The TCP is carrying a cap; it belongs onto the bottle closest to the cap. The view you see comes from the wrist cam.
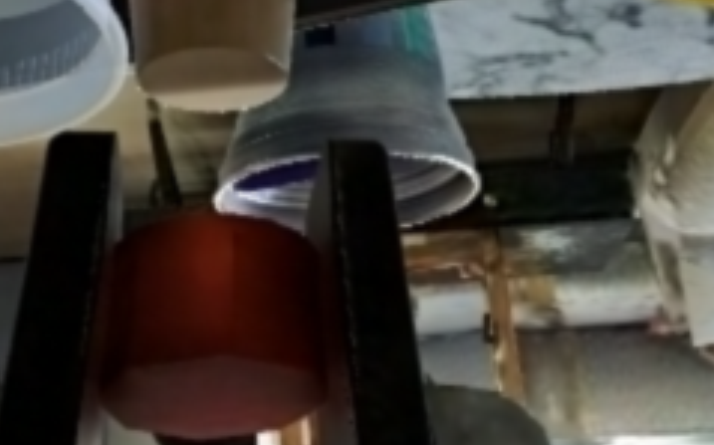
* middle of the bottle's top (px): (212, 82)
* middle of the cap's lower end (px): (213, 268)
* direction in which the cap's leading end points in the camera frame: [-0.04, -0.74, 0.67]
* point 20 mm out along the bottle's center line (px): (211, 250)
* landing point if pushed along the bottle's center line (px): (215, 98)
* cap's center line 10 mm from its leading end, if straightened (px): (212, 362)
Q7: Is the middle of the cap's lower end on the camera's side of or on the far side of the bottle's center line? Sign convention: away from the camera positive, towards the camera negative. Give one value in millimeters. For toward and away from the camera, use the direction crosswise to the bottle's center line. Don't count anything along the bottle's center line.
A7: +4.7
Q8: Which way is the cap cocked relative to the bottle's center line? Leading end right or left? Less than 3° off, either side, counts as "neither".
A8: neither
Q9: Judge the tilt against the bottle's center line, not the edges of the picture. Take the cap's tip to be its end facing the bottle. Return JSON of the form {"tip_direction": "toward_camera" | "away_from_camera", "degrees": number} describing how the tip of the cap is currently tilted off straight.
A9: {"tip_direction": "away_from_camera", "degrees": 13}
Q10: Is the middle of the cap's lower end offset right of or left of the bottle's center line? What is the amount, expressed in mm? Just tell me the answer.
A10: right, 0.3 mm
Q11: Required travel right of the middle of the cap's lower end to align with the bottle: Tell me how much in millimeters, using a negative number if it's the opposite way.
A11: -0.3
